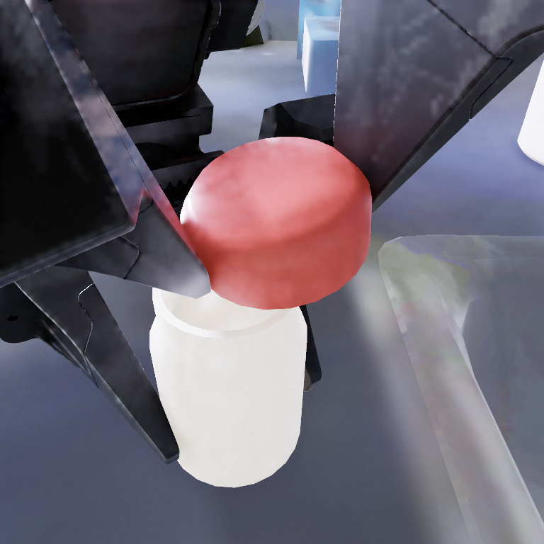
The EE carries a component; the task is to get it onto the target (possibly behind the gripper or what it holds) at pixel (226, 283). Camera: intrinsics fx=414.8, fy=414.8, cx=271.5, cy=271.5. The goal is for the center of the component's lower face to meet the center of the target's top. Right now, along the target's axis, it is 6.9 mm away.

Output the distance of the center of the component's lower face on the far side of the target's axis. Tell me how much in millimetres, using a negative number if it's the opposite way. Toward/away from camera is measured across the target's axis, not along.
8.3
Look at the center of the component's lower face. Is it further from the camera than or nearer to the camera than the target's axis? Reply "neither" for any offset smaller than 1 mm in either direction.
further
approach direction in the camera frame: [-0.02, 0.78, 0.62]
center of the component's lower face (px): x=280, y=238
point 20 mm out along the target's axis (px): x=222, y=208
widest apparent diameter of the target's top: 147 px
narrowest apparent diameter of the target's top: 95 px
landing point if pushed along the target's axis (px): x=279, y=261
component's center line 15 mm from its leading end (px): x=271, y=188
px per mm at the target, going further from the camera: 2.8
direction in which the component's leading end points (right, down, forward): [0.15, 0.66, 0.74]
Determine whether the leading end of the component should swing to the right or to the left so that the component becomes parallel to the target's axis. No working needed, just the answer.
left
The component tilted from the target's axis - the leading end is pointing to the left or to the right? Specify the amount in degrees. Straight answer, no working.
right, 10°
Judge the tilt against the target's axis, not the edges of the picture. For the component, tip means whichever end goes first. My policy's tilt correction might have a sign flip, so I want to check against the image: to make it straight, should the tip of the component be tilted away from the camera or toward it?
The tip should be tilted toward the camera.
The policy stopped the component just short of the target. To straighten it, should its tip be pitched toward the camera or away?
Its tip should be pitched toward the camera.
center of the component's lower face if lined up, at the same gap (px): x=225, y=259
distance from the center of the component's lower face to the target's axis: 15.3 mm
